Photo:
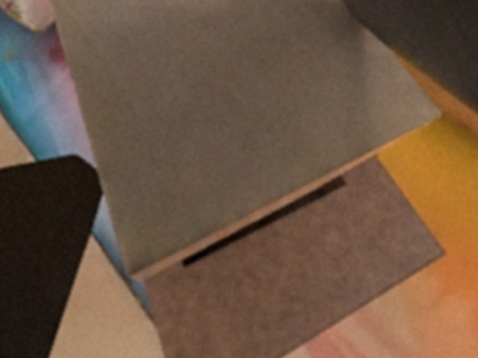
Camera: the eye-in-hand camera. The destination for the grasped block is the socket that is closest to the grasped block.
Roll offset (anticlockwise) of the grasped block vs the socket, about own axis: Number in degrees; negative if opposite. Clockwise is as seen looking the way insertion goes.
1
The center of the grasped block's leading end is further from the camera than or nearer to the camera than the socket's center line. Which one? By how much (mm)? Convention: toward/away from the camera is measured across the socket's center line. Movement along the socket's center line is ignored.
Nearer, 5.0 mm
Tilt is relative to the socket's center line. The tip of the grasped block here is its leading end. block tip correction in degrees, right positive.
8
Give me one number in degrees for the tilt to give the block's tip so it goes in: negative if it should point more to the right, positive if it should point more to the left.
-8°
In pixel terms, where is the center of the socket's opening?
[231, 142]
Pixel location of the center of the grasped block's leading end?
[196, 142]
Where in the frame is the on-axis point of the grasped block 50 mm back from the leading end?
[224, 61]
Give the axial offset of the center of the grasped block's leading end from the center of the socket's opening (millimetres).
10.1 mm
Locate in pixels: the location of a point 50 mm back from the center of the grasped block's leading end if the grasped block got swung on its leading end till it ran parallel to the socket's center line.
[192, 56]
